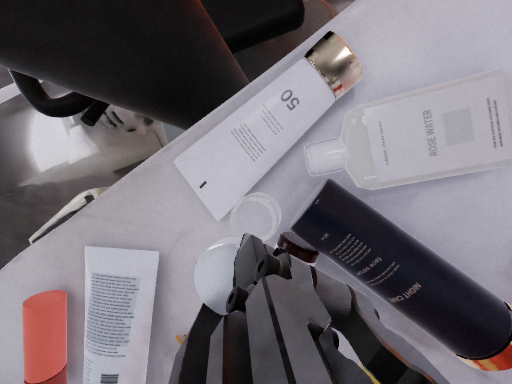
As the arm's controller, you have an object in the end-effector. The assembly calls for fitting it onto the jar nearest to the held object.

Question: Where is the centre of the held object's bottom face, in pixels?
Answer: (235, 270)
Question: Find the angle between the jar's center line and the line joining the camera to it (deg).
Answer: 19
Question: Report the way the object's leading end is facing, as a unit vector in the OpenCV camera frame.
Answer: [0.18, -0.04, 0.98]
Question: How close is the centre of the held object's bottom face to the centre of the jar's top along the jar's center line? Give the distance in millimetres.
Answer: 36.5 mm
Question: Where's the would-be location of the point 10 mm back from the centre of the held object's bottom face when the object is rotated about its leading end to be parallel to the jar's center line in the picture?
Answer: (229, 279)
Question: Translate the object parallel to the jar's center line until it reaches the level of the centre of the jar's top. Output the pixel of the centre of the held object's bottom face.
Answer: (251, 247)
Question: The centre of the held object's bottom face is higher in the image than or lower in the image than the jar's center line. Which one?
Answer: Lower
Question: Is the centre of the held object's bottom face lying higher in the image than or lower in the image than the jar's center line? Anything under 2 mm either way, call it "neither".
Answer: Lower
